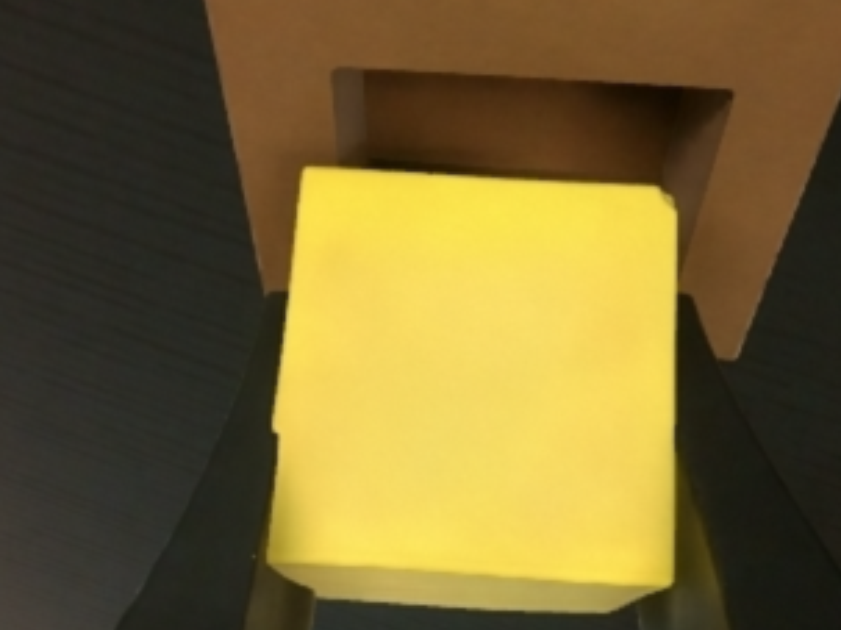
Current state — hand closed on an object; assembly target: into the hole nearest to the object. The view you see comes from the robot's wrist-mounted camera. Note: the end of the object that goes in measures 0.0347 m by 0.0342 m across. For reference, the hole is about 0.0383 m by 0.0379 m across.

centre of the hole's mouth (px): (519, 204)
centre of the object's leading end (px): (482, 242)
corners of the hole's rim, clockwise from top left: (326, 65), (736, 89), (670, 313), (349, 294)
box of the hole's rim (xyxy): [326, 65, 736, 313]
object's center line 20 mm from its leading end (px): (473, 432)
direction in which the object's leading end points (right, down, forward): [0.04, -0.93, 0.36]
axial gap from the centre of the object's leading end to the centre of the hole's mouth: 5 mm
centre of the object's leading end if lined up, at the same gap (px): (517, 241)
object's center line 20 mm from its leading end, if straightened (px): (471, 412)
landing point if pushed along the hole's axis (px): (484, 205)

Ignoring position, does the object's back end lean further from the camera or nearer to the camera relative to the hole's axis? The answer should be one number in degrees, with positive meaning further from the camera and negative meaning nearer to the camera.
16

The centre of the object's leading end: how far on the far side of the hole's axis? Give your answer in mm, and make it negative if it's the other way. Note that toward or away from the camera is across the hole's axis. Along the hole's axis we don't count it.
0

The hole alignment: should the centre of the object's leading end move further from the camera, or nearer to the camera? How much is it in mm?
0 mm

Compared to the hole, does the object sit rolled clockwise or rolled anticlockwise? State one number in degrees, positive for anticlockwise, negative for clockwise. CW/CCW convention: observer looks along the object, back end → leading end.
-1

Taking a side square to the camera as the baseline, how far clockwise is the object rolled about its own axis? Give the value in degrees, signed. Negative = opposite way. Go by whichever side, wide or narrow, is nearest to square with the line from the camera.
2
